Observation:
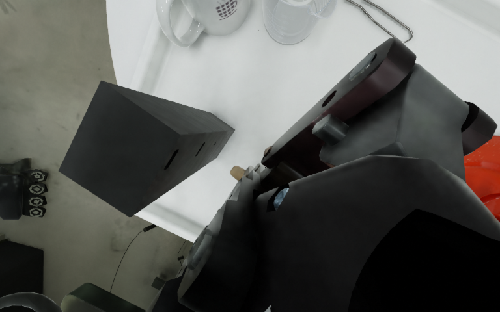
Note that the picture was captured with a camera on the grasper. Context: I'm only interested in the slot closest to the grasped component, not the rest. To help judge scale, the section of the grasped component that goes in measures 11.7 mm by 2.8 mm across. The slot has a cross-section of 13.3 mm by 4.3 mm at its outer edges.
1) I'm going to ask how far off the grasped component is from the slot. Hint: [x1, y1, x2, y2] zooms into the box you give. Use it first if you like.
[160, 110, 260, 210]
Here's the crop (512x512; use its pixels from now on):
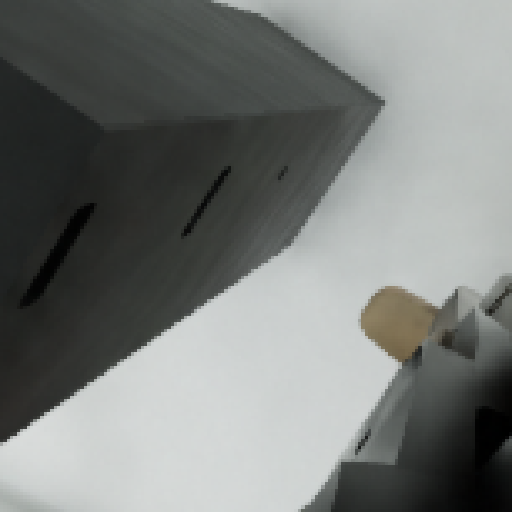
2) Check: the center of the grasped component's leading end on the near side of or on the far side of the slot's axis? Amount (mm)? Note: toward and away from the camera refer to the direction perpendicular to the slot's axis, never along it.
Unclear from this view: somewhere between 6.0 mm to the near side and 4.0 mm to the far side. I'd look again from closer, or from another side.
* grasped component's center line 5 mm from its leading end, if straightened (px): [396, 320]
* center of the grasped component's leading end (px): [368, 301]
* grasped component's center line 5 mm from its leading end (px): [395, 320]
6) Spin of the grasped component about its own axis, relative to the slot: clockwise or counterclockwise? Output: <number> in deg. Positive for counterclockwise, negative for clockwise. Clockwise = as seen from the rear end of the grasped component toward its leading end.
12.6
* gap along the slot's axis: 28.5 mm
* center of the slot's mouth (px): [205, 202]
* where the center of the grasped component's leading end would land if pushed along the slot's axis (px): [209, 192]
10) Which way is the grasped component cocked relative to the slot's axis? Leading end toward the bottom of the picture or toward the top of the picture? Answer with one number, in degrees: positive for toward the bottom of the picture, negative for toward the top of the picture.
-0.8
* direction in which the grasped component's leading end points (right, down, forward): [-0.81, -0.58, -0.06]
